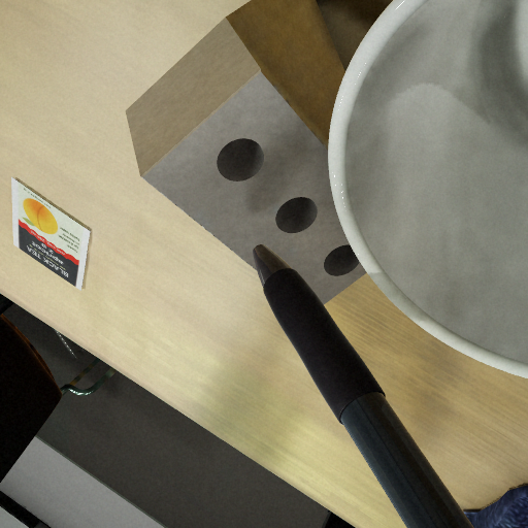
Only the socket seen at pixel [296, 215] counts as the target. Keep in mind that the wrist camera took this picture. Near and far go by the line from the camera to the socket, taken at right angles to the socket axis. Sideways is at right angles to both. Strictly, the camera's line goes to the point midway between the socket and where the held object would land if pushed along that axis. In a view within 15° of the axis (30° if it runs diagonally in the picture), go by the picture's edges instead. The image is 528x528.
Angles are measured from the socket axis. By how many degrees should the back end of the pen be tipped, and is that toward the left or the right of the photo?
6°, toward the left.

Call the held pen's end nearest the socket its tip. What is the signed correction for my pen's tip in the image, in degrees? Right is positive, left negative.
6°

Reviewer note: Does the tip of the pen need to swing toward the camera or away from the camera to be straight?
The tip needs to swing 4° away from the camera.

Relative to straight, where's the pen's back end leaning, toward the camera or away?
It's leaning away from the camera.

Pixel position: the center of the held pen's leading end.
(259,249)

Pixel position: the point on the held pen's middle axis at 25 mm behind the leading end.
(300,314)

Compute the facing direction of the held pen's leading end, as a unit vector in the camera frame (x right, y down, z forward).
[-0.39, -0.62, 0.68]

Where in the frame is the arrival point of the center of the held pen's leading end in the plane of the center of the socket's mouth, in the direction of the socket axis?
(249,227)
